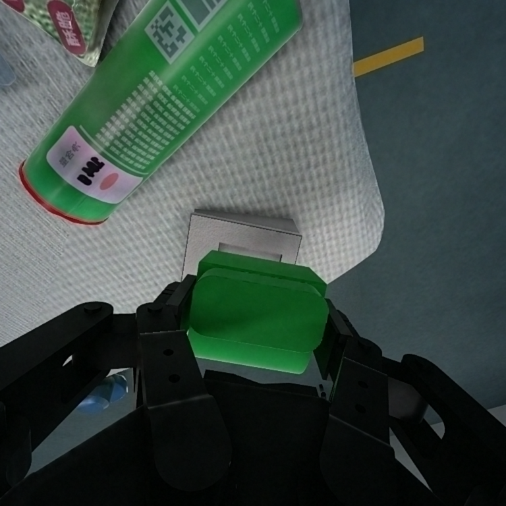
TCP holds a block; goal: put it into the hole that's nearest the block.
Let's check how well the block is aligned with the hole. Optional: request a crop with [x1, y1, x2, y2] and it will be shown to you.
[110, 130, 360, 380]
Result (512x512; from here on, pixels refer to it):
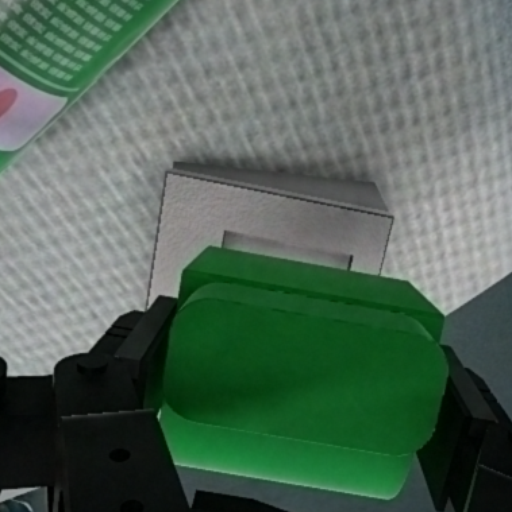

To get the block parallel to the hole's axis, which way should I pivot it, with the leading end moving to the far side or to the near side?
Near side

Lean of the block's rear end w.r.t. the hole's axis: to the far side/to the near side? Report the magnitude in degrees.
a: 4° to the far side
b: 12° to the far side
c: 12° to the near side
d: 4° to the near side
d
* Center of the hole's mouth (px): (277, 301)
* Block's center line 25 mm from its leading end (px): (291, 389)

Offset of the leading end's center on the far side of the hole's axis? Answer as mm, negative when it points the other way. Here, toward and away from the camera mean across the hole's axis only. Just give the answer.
-15.1

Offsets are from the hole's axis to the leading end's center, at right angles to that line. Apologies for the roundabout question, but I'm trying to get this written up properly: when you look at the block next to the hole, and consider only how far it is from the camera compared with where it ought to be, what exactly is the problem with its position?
It's too close to the camera
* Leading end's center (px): (291, 355)
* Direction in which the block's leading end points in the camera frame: [-0.01, -0.15, 0.99]
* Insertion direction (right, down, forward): [0.00, -0.22, 0.97]

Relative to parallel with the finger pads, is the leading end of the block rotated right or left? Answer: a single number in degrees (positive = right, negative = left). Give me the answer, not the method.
0

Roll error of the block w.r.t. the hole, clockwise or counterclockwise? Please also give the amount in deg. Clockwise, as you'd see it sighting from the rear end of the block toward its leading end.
1° counterclockwise
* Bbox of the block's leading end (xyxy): [178, 245, 409, 459]
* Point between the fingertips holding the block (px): (297, 357)
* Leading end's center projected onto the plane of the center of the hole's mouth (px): (293, 272)
